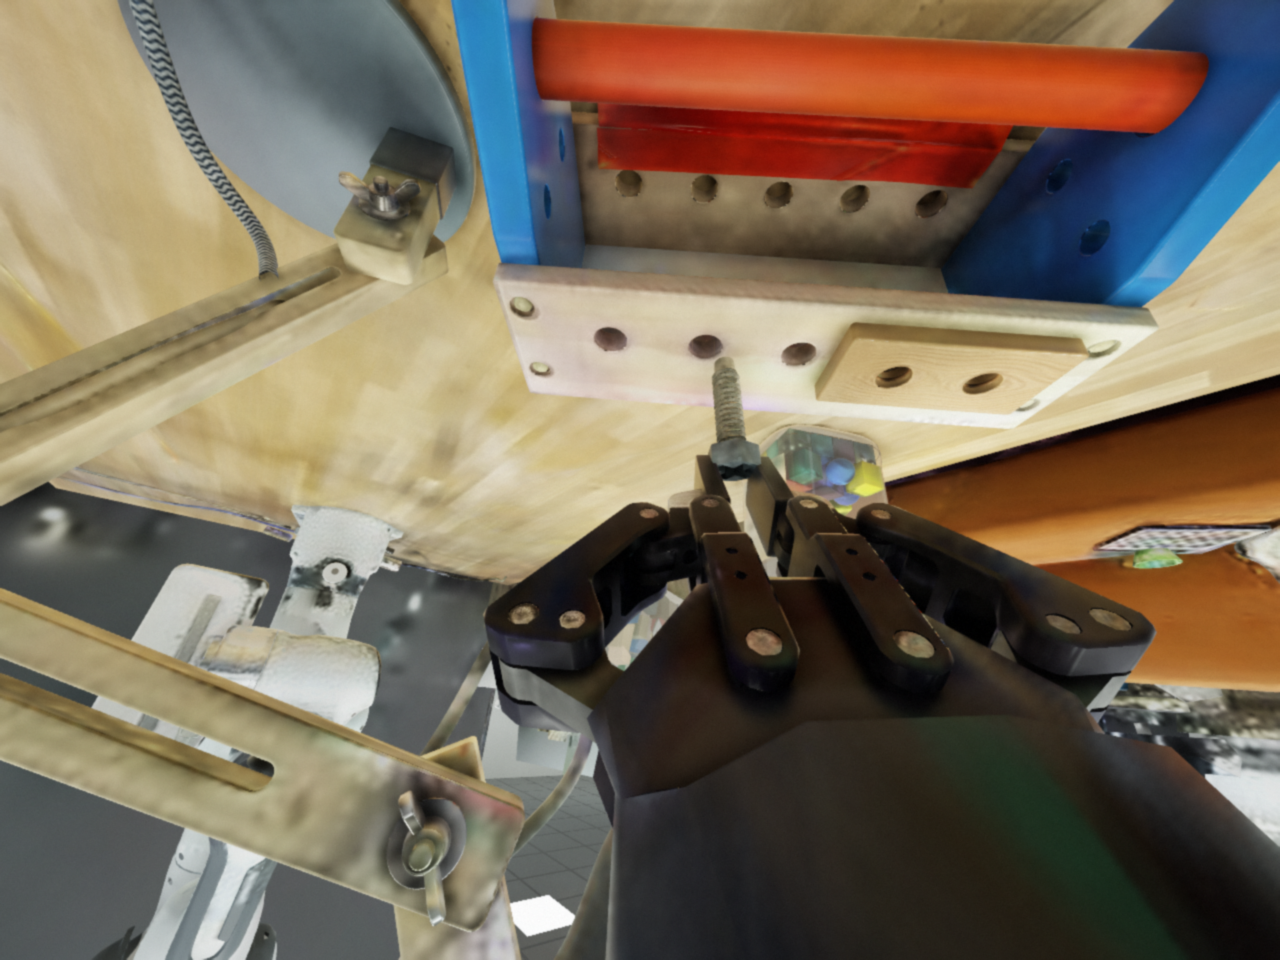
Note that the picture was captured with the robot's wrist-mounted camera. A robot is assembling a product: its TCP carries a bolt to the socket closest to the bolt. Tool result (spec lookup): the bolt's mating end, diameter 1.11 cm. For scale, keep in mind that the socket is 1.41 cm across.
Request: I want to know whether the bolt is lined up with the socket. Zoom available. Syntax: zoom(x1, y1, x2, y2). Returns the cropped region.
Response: zoom(650, 300, 810, 460)
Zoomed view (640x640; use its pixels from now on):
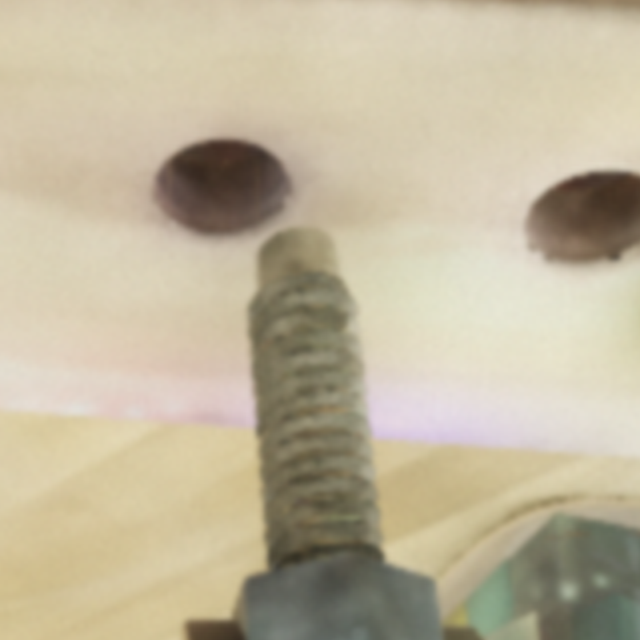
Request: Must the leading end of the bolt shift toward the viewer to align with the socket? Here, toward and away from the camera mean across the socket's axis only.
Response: yes
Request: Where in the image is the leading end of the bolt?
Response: [296, 249]
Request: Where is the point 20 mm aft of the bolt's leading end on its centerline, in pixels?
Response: [310, 409]
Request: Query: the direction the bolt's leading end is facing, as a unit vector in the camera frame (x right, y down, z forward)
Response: [0.00, -0.92, 0.40]
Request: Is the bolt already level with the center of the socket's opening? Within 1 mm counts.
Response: no
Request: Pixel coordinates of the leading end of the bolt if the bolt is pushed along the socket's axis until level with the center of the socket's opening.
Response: [295, 199]
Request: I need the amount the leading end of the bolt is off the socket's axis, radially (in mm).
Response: 8.2
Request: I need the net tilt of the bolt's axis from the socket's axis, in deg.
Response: 5
